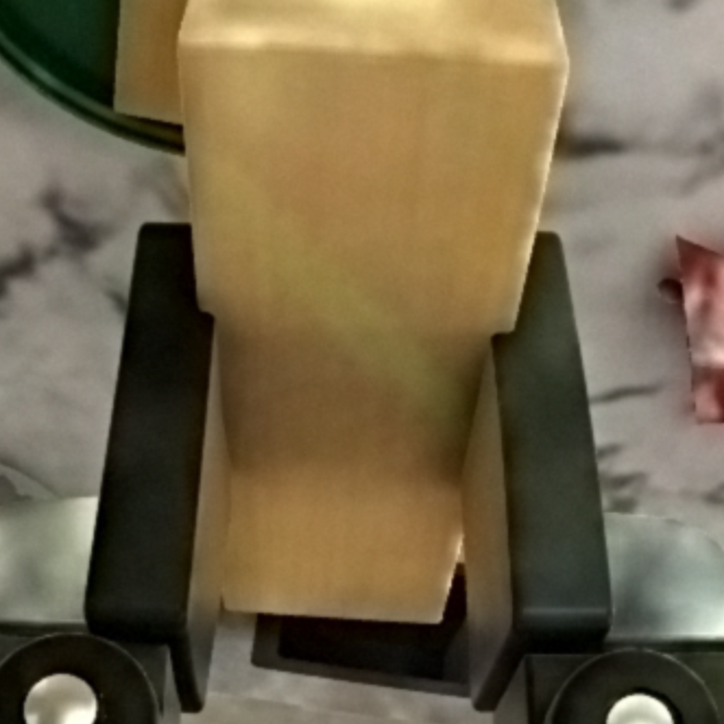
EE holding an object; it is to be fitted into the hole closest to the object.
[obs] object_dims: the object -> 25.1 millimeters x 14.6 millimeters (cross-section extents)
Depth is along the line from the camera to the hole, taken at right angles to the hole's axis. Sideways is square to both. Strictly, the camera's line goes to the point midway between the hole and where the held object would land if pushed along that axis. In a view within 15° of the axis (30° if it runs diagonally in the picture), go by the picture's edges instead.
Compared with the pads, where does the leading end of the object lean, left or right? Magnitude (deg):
0 deg
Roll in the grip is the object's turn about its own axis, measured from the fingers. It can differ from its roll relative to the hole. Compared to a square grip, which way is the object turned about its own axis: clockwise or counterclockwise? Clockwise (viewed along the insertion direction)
Clockwise
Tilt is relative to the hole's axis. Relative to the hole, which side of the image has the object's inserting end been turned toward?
Right
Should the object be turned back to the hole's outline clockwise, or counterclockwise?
clockwise
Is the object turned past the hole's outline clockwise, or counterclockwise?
counterclockwise
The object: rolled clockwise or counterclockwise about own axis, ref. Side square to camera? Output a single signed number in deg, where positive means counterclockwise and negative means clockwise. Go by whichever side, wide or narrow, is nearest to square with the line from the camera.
1
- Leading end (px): x=335, y=565
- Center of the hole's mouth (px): x=385, y=617
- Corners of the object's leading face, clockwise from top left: x=236, y=506, x=441, y=519, x=440, y=626, x=223, y=612
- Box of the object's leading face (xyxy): [223, 506, 441, 626]
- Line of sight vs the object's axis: 30 deg
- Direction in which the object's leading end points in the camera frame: [0.03, 0.61, 0.80]
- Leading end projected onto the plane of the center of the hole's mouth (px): x=323, y=602
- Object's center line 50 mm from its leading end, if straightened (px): x=430, y=269
